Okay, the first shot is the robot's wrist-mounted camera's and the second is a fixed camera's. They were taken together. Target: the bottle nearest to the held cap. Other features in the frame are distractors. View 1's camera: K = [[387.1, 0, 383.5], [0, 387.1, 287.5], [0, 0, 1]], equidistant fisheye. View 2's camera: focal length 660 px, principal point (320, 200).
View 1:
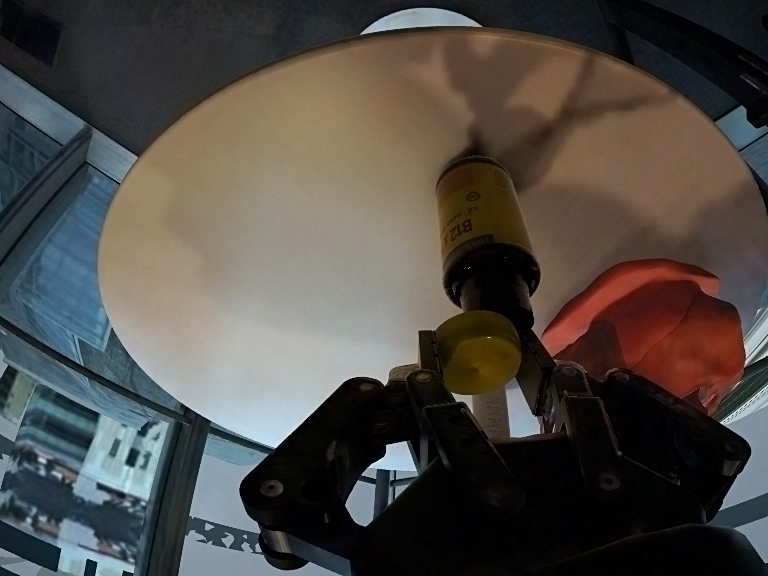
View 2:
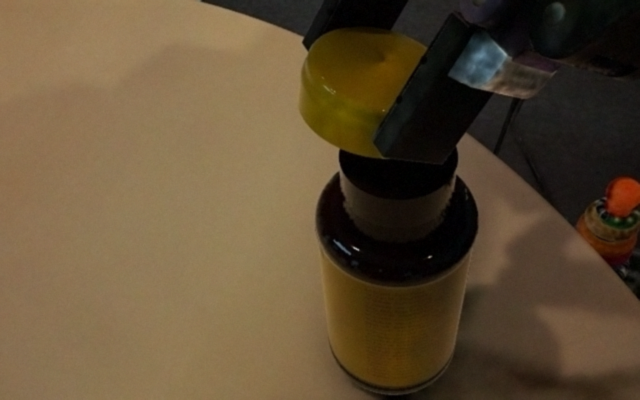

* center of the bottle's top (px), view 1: (499, 326)
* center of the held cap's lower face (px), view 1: (473, 344)
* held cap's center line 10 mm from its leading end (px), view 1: (477, 360)
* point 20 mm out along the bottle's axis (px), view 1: (504, 365)
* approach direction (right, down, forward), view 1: [0.05, -0.78, 0.63]
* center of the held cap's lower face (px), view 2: (368, 108)
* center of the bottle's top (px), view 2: (398, 154)
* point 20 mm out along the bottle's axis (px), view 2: (399, 98)
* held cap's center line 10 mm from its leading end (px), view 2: (377, 79)
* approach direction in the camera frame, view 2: [0.07, 0.65, 0.76]
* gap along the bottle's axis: 8 mm
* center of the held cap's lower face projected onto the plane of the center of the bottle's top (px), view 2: (368, 129)
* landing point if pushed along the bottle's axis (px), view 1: (472, 329)
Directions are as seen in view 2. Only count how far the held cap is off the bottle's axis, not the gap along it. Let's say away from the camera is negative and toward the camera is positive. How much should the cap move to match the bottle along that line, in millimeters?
+10 mm
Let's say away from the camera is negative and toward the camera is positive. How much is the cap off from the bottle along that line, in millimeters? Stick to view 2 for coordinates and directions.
-10 mm
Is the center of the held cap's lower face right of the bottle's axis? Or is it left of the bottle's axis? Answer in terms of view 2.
left
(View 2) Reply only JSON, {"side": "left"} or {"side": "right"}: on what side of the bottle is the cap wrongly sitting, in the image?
{"side": "left"}
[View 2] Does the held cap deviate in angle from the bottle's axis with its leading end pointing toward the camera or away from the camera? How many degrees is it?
toward, 4 deg
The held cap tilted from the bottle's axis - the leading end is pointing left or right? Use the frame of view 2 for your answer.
left
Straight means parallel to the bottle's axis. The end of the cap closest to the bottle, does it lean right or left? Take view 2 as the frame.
It leans left.
